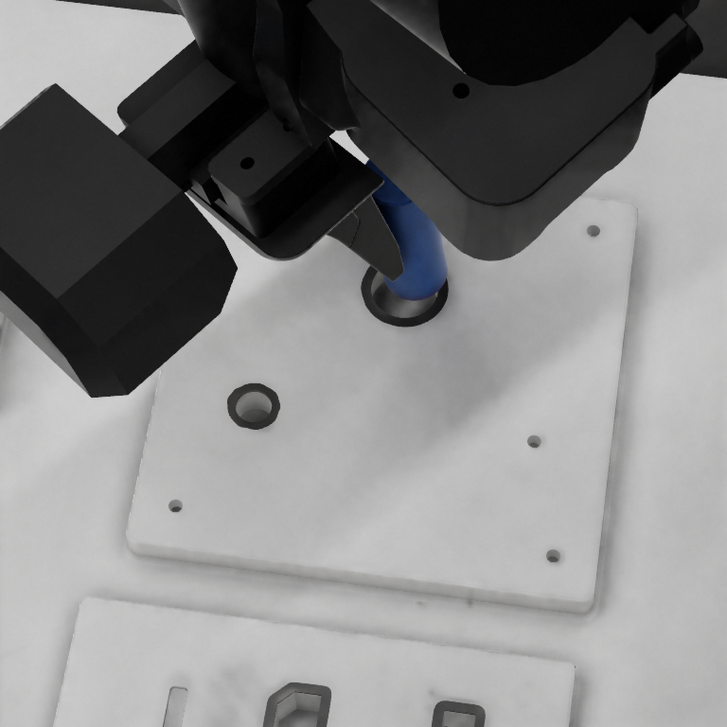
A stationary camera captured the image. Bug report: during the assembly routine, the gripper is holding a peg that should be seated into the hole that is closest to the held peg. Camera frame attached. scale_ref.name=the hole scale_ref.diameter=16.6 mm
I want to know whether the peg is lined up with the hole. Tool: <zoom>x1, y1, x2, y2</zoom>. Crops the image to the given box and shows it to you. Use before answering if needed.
<zoom>310, 90, 550, 330</zoom>
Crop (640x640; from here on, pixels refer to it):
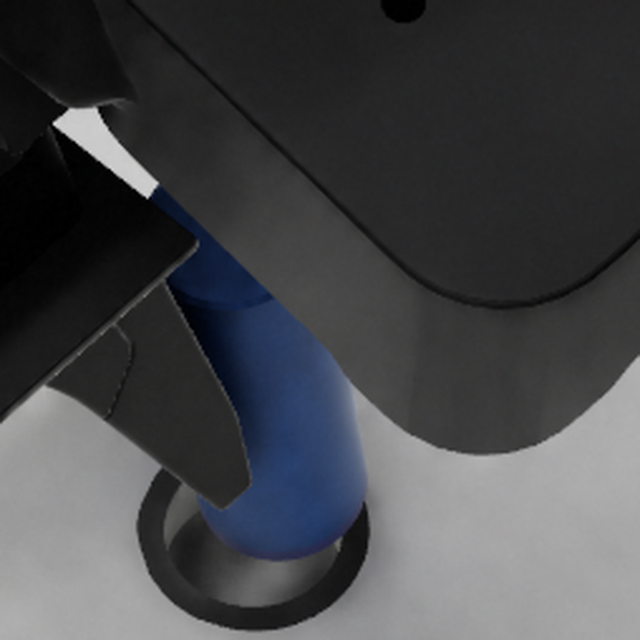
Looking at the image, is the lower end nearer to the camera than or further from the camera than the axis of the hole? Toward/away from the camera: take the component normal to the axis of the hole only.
Further
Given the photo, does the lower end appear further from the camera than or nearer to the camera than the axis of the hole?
Further
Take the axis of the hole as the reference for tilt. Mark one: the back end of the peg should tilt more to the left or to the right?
right
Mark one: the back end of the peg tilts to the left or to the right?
left
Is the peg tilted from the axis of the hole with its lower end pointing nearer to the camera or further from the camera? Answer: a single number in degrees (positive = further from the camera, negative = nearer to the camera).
4
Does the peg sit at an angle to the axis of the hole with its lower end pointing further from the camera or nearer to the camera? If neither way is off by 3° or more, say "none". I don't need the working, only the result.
Further
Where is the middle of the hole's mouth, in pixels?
[253, 528]
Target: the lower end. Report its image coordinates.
[282, 486]
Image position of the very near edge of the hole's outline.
[251, 607]
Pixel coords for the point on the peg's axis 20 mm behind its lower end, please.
[260, 388]
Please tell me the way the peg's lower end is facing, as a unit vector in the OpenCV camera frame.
[0.12, 0.41, 0.90]
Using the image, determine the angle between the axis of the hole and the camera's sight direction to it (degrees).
30
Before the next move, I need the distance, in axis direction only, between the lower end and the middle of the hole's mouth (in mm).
2.1
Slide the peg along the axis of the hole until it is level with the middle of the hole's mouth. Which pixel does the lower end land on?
[282, 497]
